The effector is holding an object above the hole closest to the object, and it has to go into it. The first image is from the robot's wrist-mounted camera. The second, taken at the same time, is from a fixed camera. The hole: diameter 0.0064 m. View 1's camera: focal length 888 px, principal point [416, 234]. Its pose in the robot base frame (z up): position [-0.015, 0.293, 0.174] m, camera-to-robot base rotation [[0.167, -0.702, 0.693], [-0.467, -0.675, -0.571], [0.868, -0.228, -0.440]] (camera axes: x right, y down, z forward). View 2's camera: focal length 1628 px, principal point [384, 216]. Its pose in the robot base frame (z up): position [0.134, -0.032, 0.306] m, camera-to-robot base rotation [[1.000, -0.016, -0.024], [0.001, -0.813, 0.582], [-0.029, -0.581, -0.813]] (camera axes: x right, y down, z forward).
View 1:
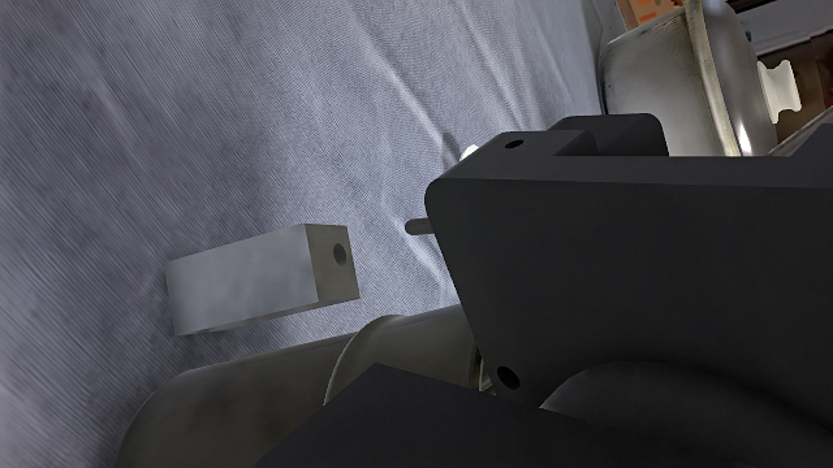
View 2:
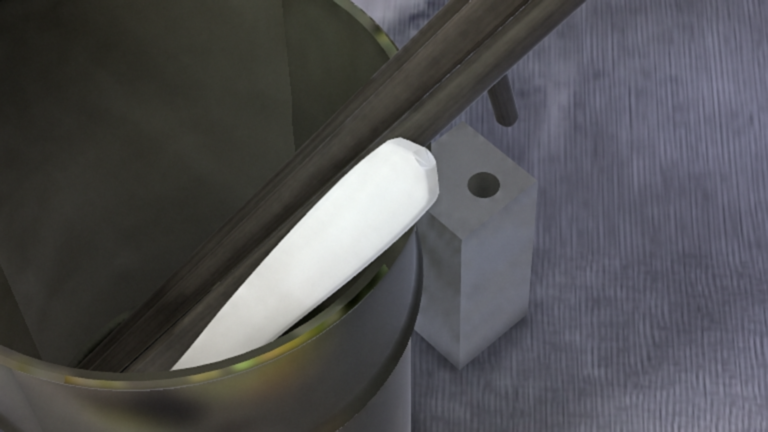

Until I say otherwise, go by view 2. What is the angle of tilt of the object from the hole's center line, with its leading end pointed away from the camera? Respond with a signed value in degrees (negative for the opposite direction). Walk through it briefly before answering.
Leading end at [508, 120]
10 mm back along its center line: [498, 87]
If it were straight, that would be at [510, 86]
The difference has a component of 0.9 px towards the camera
At about 4.21 px/mm, that's 0.9 / 4.21 = 0.2 mm
Its tail end leans asin(0.2 / 10) = 1° that way, so its leading end points away from the camera
Answer: 1
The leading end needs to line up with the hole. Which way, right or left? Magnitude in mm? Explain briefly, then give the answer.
Leading end at [508, 120], hole at [483, 185]
Gap along the axis ≈ 20.5 mm
Pushed straight in, it lands at [504, 186]
Its miss has a component of 21.2 px right
Scale that way ≈ 5.08 px/mm
Offset = 21.2 / 5.08 = 4.2 mm
Answer: 4.2 mm left
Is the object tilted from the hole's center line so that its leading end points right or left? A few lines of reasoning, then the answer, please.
Leading end at [508, 120]
10 mm back along its center line: [498, 87]
If it were straight, that would be at [510, 86]
The difference has a component of 11.2 px left
At about 5.51 px/mm, that's 11.2 / 5.51 = 2.0 mm
Its tail end leans asin(2.0 / 10) = 12° that way, so its leading end points right
Answer: Right
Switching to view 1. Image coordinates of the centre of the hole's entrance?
[340, 254]
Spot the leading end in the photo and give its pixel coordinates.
[407, 227]
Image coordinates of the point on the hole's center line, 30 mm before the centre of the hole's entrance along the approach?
[436, 229]
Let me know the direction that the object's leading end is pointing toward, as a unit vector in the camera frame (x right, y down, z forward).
[-0.82, 0.07, 0.57]
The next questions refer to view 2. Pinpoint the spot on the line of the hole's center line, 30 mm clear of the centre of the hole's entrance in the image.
[487, 86]
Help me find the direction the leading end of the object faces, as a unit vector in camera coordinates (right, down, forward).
[0.23, 0.56, 0.79]
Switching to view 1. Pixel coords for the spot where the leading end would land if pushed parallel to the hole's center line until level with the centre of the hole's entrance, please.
[344, 244]
